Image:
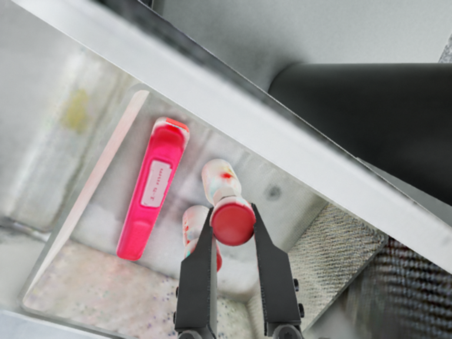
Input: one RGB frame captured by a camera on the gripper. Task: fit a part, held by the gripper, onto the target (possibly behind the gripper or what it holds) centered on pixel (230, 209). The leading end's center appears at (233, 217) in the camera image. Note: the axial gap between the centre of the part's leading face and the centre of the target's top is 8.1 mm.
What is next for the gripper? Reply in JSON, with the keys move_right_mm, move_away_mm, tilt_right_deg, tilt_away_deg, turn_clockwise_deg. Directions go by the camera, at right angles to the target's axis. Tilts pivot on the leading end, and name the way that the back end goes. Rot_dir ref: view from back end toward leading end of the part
{"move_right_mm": -0.2, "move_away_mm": -0.3, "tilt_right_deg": 7, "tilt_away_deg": 18, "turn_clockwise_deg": 0}
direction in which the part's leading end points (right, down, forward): [0.05, -0.12, 0.99]
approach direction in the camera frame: [-0.16, -0.36, 0.92]
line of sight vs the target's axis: 32 degrees
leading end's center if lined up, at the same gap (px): (232, 216)
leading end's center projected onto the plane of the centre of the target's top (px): (230, 209)
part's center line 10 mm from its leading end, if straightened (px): (237, 227)
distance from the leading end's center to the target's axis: 0 mm
